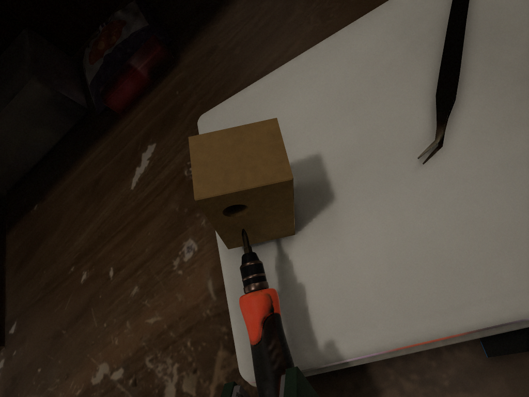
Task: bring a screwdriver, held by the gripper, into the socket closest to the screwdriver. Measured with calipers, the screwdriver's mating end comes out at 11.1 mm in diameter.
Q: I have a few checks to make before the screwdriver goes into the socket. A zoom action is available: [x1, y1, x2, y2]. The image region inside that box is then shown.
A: [170, 170, 320, 320]
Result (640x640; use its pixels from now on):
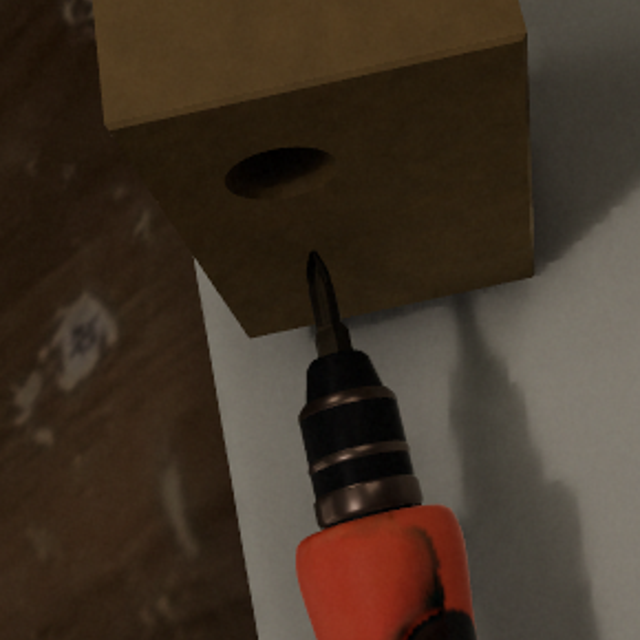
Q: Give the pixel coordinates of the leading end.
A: (312, 251)
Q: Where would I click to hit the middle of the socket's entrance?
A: (281, 174)
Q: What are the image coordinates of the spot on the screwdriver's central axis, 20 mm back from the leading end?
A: (350, 421)
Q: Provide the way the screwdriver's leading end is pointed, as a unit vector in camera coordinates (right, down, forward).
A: [-0.23, -0.89, 0.38]
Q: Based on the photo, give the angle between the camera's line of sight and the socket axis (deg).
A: 64
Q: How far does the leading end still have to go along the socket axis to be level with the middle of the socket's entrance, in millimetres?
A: 1.4 mm
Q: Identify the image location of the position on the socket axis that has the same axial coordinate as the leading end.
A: (283, 186)
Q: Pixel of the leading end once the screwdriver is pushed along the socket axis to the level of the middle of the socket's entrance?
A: (310, 240)
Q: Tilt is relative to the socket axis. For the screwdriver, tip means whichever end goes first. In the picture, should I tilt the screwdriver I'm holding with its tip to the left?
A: No
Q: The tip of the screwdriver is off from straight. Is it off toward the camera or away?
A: toward
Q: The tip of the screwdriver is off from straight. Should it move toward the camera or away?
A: away
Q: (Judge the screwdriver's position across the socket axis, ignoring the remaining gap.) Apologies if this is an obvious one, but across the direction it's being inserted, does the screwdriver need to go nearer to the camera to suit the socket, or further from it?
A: nearer
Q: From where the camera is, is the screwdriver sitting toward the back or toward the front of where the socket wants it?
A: back
